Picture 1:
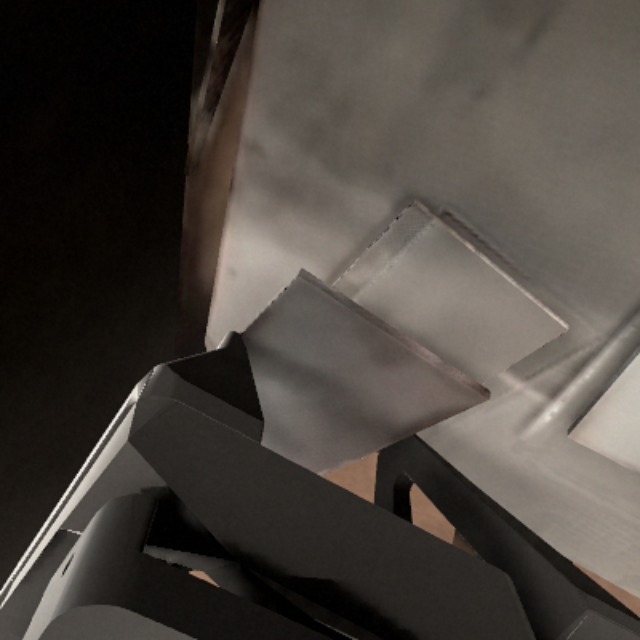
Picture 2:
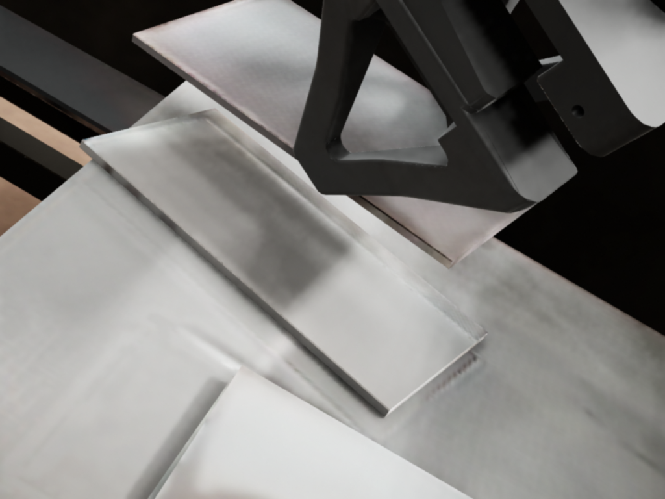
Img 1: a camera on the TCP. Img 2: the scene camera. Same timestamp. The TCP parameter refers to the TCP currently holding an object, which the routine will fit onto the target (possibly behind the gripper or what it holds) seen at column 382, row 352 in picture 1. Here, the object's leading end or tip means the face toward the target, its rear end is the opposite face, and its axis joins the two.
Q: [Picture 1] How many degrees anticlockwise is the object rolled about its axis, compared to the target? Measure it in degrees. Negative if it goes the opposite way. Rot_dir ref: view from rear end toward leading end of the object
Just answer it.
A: -2
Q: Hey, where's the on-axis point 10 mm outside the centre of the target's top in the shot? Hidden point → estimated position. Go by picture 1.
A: (374, 371)
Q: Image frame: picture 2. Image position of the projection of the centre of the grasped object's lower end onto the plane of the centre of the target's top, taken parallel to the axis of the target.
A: (298, 205)
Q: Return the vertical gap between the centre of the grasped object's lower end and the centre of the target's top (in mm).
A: 34
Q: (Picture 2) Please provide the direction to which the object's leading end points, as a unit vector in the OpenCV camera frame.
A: [-0.25, 0.73, 0.63]
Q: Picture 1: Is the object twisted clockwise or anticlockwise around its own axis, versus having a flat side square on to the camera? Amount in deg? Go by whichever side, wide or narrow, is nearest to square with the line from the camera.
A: 19 deg clockwise
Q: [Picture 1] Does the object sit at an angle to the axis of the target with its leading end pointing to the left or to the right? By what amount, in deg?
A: 9 deg left
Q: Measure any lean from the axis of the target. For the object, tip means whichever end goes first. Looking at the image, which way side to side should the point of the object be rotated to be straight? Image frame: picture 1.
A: Right
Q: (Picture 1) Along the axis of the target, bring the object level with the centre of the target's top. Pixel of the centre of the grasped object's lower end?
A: (335, 336)
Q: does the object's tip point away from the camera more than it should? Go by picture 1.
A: no
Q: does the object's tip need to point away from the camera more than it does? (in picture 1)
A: yes
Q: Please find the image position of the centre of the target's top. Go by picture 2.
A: (290, 238)
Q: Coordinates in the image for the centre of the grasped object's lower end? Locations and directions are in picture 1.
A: (296, 401)
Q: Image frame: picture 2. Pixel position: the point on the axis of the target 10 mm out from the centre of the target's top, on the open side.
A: (305, 211)
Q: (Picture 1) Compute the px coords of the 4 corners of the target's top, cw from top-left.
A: (412, 200), (570, 330), (361, 460), (253, 367)
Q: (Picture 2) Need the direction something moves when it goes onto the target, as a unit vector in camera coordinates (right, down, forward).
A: [-0.43, 0.74, 0.51]
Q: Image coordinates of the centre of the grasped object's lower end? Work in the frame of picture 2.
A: (347, 113)
